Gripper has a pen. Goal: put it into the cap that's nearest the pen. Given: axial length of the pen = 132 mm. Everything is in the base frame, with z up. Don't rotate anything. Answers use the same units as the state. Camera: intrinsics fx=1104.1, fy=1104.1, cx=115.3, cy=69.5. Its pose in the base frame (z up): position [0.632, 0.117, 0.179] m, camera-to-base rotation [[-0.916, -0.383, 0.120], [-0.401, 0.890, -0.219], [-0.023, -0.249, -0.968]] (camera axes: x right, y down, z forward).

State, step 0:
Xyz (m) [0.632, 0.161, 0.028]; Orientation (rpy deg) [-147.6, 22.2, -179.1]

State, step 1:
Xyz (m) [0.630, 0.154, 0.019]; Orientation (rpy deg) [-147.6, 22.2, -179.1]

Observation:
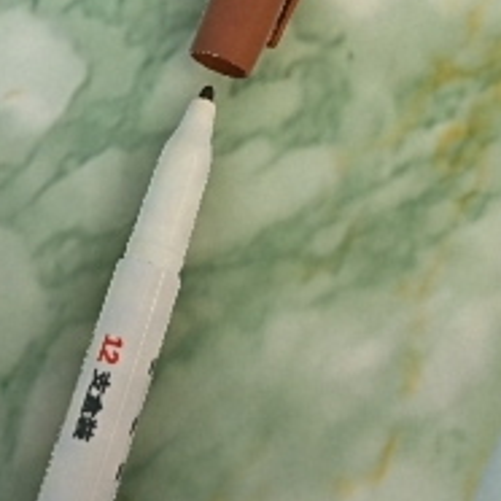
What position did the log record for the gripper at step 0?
[0.632, 0.161, 0.028]
